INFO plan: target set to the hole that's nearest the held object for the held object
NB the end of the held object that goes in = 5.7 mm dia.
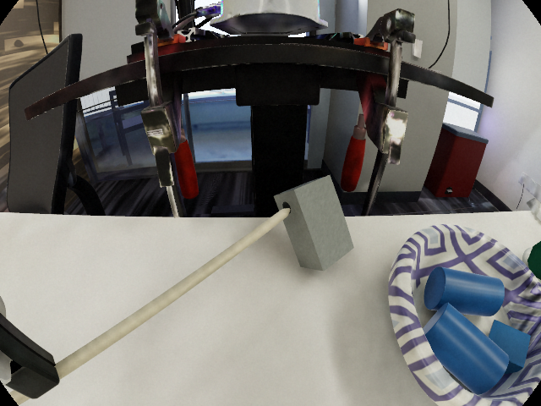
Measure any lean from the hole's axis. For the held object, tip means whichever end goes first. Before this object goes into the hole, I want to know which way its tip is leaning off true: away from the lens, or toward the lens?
Away from the lens
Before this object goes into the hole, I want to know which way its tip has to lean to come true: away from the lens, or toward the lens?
Toward the lens
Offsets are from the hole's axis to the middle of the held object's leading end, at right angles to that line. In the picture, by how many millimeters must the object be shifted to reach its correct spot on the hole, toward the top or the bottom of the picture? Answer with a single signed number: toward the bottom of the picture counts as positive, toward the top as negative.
-1.6 mm
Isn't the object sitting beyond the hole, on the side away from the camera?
No
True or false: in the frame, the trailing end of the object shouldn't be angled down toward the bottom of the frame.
True
